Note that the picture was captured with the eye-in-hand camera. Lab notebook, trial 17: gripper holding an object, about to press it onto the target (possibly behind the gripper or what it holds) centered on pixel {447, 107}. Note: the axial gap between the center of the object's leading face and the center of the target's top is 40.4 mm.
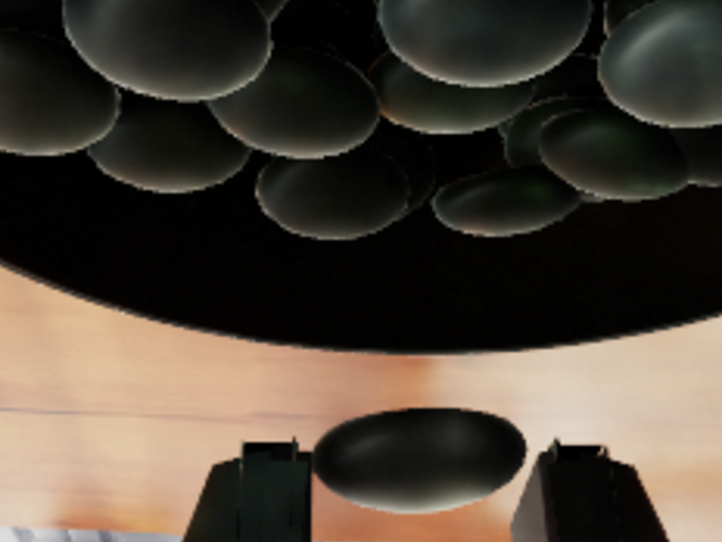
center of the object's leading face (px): (418,437)
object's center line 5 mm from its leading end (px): (421,488)
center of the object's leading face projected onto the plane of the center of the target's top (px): (420,97)
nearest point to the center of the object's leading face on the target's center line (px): (449,444)
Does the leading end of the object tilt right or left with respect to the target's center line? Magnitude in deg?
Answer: 4° left
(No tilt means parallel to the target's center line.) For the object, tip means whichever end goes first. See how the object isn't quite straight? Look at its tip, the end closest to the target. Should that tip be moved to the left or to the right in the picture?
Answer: Right
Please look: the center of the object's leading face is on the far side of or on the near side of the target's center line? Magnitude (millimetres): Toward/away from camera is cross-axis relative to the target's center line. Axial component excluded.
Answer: 2.1 mm to the near side
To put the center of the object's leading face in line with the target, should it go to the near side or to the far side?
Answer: far side
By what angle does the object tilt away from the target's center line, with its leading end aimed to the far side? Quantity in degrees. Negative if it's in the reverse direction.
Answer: 0
